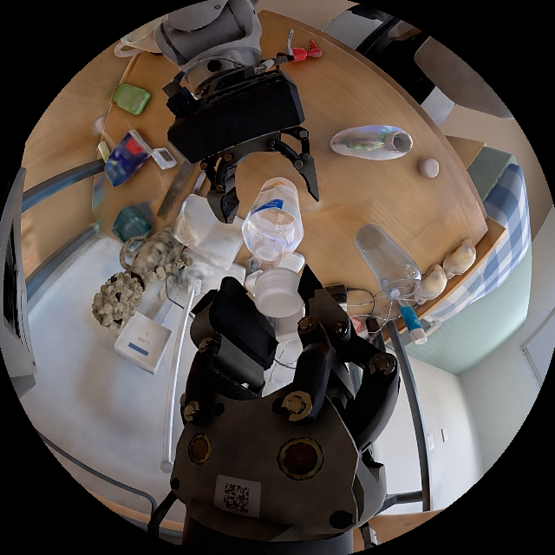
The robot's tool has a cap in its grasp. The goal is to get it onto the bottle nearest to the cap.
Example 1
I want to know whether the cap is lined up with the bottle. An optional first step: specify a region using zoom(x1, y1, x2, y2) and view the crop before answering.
zoom(230, 220, 340, 330)
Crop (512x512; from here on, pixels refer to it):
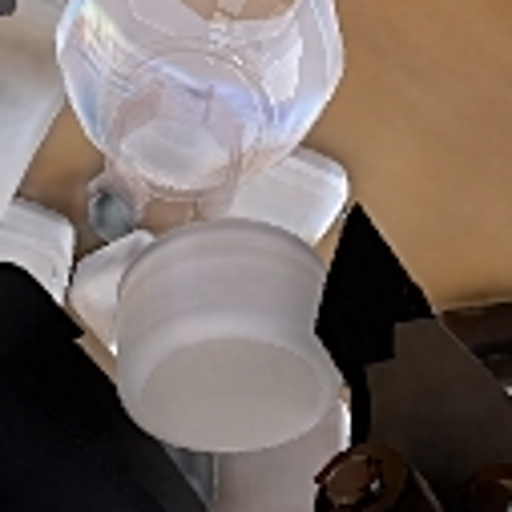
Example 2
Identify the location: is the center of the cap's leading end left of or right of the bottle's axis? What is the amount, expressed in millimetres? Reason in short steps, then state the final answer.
Leading end at [224, 295], bottle at [170, 173]
Gap along the axis ≈ 33.4 mm
Pushed straight on, it lands at [234, 170]
Its miss has a component of 62.3 px right
Scale that way ≈ 5.92 px/mm
Offset = 62.3 / 5.92 = 10.5 mm
Answer: 10.5 mm right
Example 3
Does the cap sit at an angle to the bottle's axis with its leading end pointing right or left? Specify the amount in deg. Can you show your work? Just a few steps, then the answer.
Leading end at [224, 295]
10 mm back along its center line: [228, 351]
If it were straight, that would be at [221, 344]
The difference has a component of 8.4 px right
At about 7.63 px/mm, that's 8.4 / 7.63 = 1.1 mm
Its back end leans asin(1.1 / 10) = 6° that way, so its leading end points left
Answer: 6° left
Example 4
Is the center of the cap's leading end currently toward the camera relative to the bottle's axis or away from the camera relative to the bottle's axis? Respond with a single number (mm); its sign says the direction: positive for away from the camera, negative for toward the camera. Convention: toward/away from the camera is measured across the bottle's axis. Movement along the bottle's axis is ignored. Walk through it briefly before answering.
Leading end at [224, 295], bottle at [170, 173]
Gap along the axis ≈ 33.4 mm
Pushed straight on, it lands at [234, 170]
Its miss has a component of 11.1 px toward the camera
Scale that way ≈ 5.03 px/mm
Offset = 11.1 / 5.03 = 2.2 mm
Answer: -2.2
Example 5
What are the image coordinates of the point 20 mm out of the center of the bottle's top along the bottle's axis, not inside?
[158, 242]
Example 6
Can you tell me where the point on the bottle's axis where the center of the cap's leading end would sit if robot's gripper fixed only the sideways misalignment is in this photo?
[148, 298]
